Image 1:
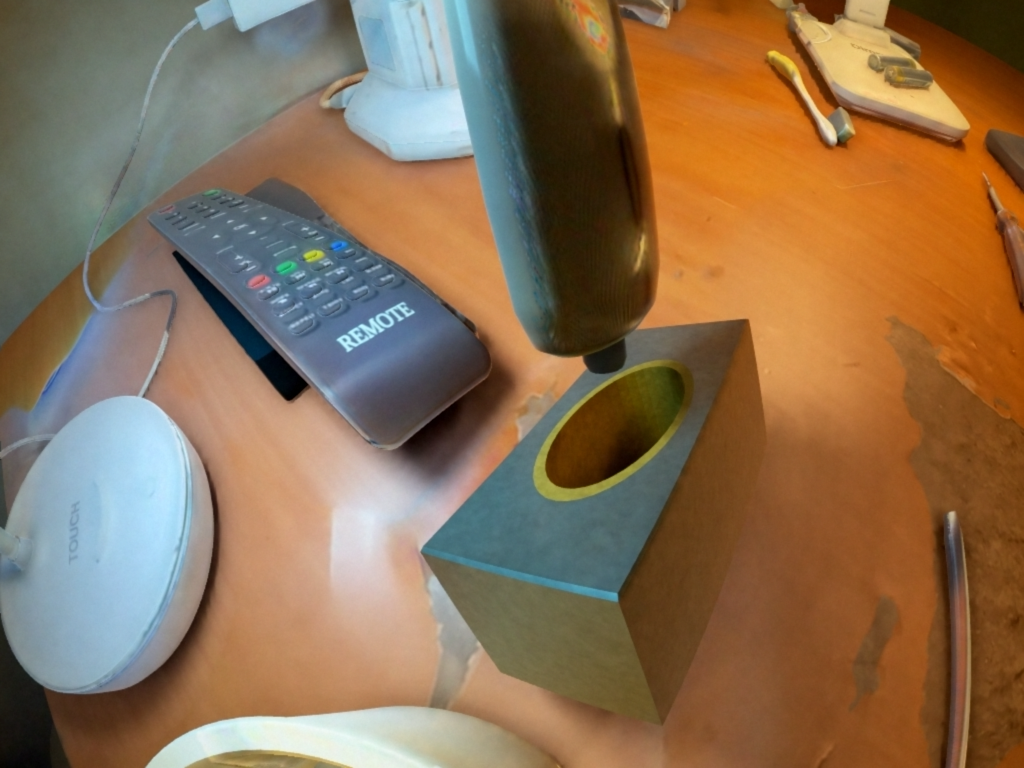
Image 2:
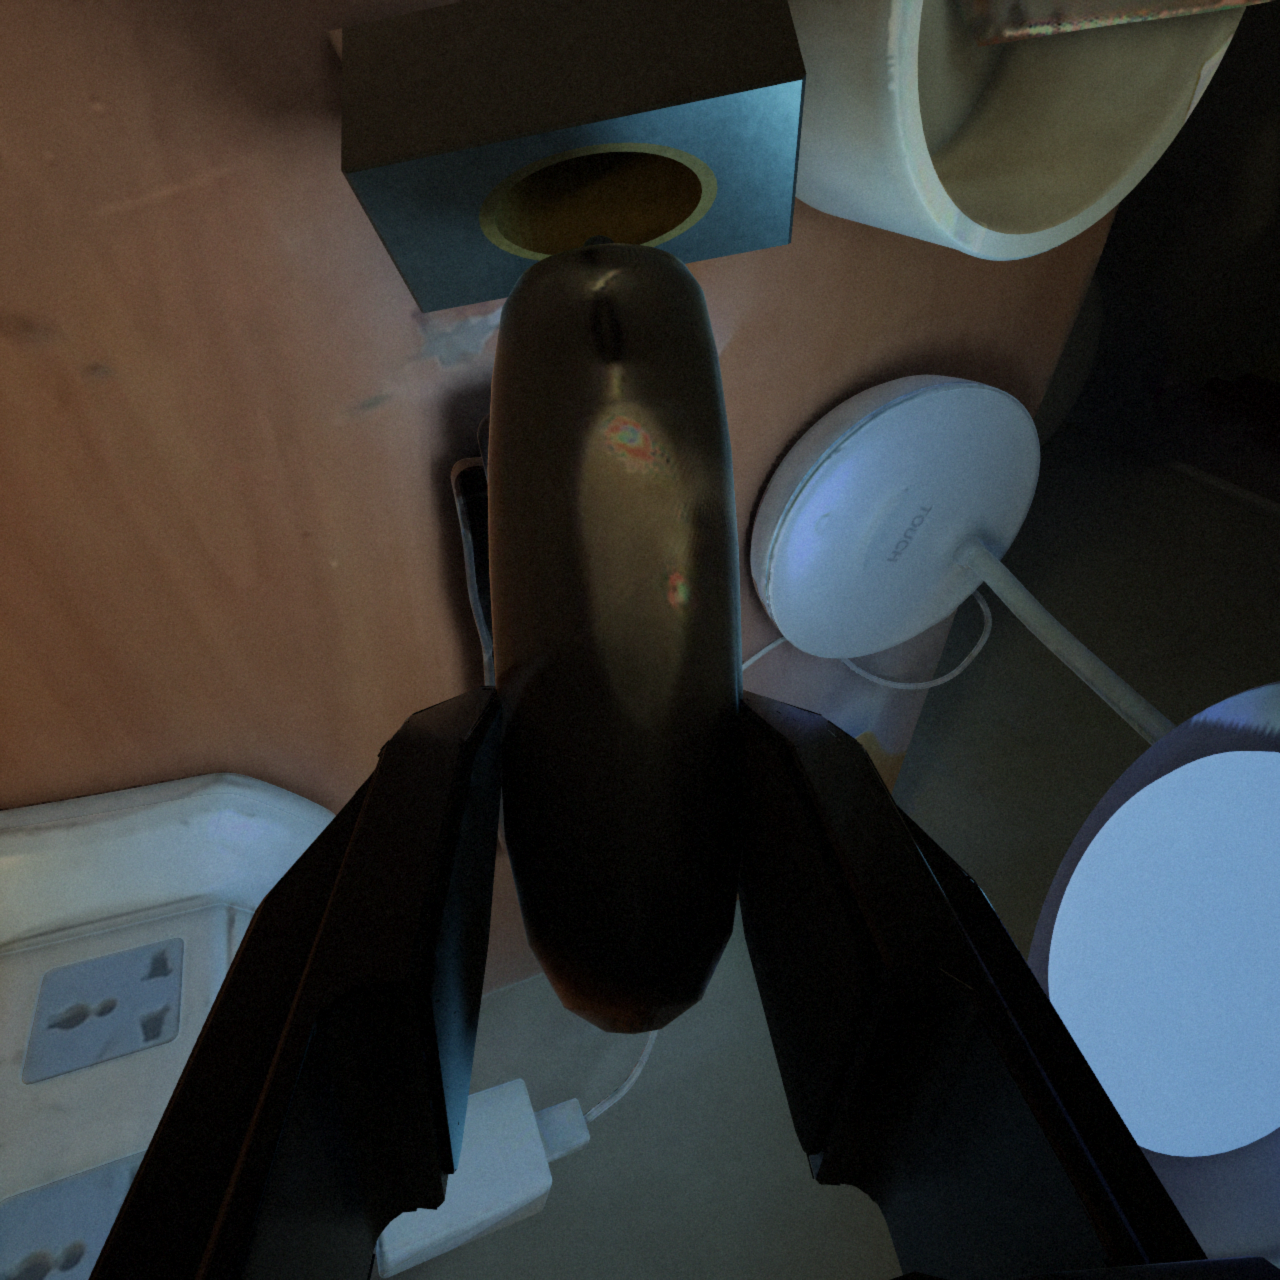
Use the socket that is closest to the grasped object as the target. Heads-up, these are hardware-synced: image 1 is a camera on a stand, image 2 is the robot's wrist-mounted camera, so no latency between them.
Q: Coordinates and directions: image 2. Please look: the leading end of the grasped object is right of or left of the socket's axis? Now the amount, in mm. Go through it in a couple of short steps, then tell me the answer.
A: Leading end at (599,251), socket at (598,207)
Gap along the axis ≈ 10.2 mm
Pushed straight in, it lands at (594,207)
Its miss has a component of 3.8 px left
Scale that way ≈ 5.42 px/mm
Offset = 3.8 / 5.42 = 0.7 mm
Answer: left, 0.7 mm
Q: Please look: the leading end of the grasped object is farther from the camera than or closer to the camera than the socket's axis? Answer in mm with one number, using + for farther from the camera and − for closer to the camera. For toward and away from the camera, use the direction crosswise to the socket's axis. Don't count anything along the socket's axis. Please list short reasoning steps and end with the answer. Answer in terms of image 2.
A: Image 2: leading end at (599,251), socket at (598,207)
Image 1: leading end at (605,365), socket at (619,418)
Let g be the gap along the axis, d the offset away from image 2's camera, and s the offset to the right in image 2
s ≈ -0.7 mm
In image 2 it looks 6.8 mm out along the axis: 0.67 g + 0.74 d = 6.8
In image 1 it looks 0.5 mm across the axis (right is positive): -0.81 d - 0.58 s = 0.5
Solving: g = 10.3 mm, d = -0.1 mm
Answer: -0.1
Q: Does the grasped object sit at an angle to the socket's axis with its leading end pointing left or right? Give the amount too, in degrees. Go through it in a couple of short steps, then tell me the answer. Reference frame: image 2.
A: Leading end at (599,251)
50 mm back along its center line: (609,472)
If it were straight, that would be at (630,497)
The difference has a component of 17.6 px left
At about 6.43 px/mm, that's 17.6 / 6.43 = 2.7 mm
Its rear end leans asin(2.7 / 50) = 3° that way, so its leading end points right
Answer: right, 3 degrees
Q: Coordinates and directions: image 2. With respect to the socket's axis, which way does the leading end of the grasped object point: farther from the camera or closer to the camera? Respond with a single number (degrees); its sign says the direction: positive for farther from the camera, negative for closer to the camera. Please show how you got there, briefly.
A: Leading end at (599,251)
50 mm back along its center line: (609,472)
If it were straight, that would be at (630,497)
The difference has a component of 24.0 px closer to the camera
At about 3.24 px/mm, that's 24.0 / 3.24 = 7.4 mm
Its rear end leans asin(7.4 / 50) = 9° that way, so its leading end points farther from the camera
Answer: 9
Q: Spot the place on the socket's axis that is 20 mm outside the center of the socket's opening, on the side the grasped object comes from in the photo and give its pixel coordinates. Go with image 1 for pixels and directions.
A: (586,314)
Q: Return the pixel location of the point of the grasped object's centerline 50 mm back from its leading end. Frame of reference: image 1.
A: (551,59)
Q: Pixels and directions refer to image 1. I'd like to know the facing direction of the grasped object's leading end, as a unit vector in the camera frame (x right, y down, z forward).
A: [0.20, 0.88, 0.43]
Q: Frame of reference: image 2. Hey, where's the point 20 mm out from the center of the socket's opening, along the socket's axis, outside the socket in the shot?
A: (609,294)
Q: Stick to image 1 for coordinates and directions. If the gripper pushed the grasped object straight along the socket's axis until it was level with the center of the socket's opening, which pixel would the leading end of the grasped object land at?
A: (621,416)
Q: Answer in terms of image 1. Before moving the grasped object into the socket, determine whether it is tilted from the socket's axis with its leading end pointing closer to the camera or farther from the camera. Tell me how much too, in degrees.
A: farther, 2 degrees
